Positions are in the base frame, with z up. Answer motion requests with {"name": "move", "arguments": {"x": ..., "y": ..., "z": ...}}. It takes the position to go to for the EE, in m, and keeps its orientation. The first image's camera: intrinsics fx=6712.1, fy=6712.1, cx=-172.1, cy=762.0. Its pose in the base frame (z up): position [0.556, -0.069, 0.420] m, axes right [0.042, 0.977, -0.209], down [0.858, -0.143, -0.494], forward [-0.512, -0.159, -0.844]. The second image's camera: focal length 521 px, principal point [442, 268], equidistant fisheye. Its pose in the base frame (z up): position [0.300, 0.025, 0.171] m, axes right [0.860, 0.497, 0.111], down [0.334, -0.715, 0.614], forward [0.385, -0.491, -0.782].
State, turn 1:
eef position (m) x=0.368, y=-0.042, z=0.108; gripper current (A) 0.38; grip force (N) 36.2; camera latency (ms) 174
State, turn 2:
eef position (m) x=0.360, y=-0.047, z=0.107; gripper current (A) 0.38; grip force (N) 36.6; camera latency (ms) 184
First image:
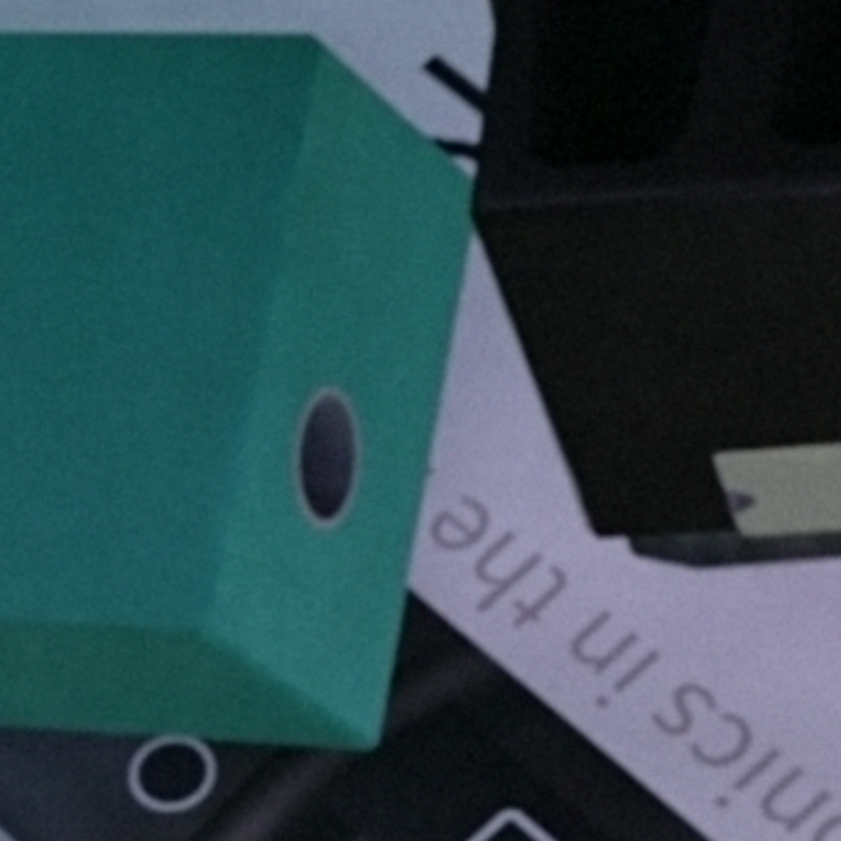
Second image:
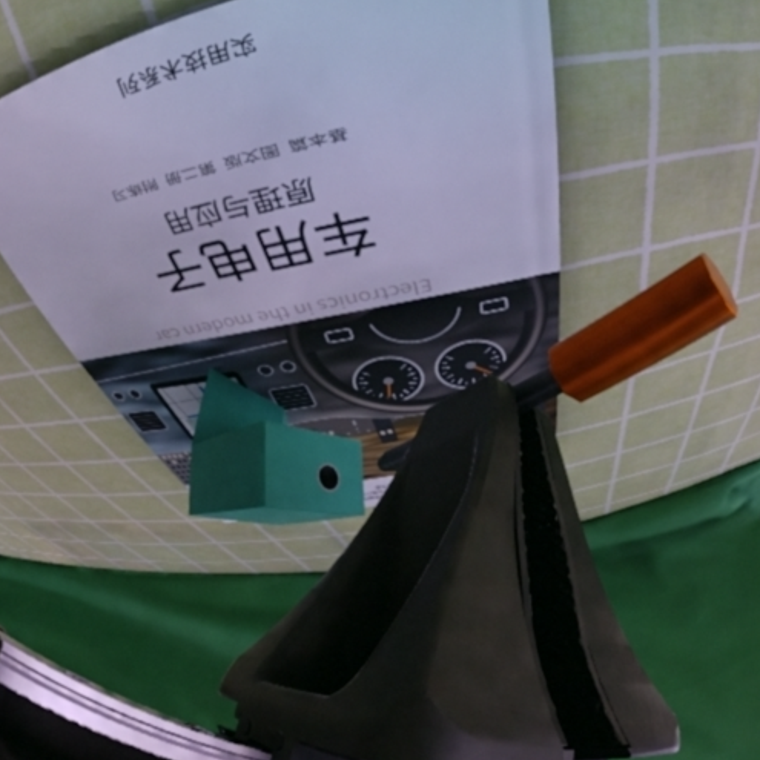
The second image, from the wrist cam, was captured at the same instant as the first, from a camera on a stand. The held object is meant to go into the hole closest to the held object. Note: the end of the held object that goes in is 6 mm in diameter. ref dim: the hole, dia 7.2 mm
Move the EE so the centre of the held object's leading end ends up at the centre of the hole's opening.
{"name": "move", "arguments": {"x": 0.351, "y": -0.064, "z": 0.104}}

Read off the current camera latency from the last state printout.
184 ms

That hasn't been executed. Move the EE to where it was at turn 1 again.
{"name": "move", "arguments": {"x": 0.368, "y": -0.042, "z": 0.108}}
